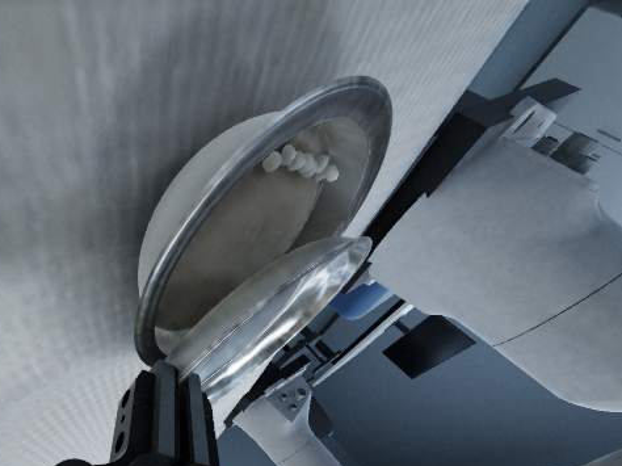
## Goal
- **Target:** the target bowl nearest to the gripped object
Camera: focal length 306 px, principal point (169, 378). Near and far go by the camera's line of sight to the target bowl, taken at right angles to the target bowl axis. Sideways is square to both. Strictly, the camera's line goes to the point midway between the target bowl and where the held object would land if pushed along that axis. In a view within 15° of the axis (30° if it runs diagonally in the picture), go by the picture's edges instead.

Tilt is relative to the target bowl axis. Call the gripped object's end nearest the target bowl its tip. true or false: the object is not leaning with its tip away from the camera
true
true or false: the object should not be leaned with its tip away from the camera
false
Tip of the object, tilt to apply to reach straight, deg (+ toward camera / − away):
-4.8°
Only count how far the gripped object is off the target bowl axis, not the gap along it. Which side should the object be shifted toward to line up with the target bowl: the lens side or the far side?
the lens side
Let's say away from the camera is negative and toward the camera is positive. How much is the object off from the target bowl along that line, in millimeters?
-13.1 mm
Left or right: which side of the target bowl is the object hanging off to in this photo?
left
